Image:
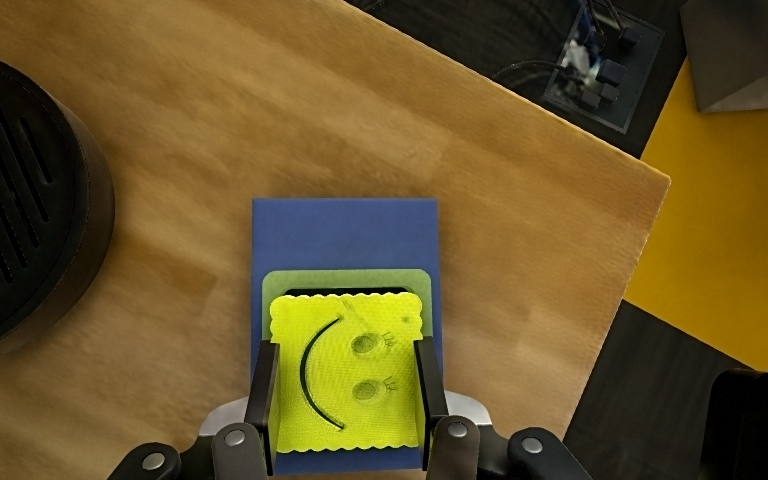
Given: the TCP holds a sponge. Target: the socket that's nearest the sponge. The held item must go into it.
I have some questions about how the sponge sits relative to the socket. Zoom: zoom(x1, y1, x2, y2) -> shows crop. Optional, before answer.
zoom(220, 220, 480, 480)
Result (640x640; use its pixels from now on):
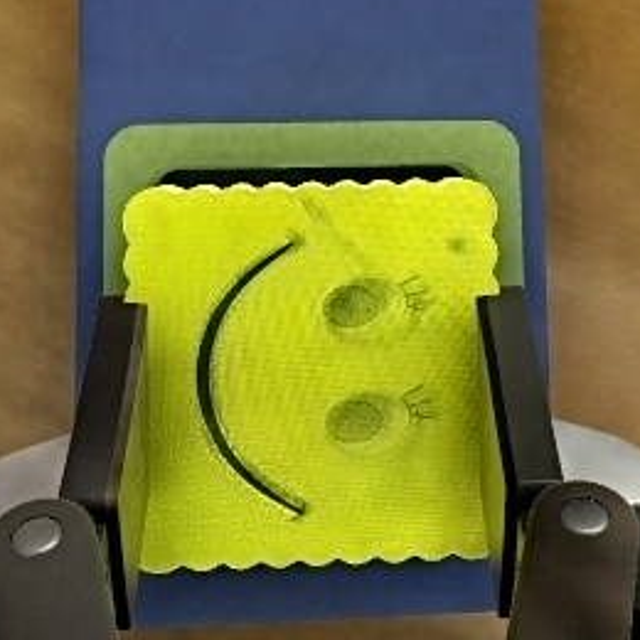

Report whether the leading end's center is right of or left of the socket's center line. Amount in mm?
0 mm

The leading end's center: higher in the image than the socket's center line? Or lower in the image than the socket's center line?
Lower

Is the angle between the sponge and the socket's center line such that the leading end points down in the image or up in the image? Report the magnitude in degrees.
Up, 4°

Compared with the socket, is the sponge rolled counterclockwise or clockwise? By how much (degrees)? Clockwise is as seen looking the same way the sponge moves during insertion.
Counterclockwise, 1°

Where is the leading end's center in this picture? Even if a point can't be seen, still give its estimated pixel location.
(315, 349)

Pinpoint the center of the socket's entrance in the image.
(317, 333)

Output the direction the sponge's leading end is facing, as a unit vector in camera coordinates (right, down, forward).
[-0.06, 0.07, 1.00]

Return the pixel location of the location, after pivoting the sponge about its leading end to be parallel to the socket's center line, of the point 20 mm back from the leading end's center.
(320, 362)

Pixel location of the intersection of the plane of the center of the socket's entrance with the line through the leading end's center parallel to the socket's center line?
(314, 347)

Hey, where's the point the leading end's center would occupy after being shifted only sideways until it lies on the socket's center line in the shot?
(317, 334)
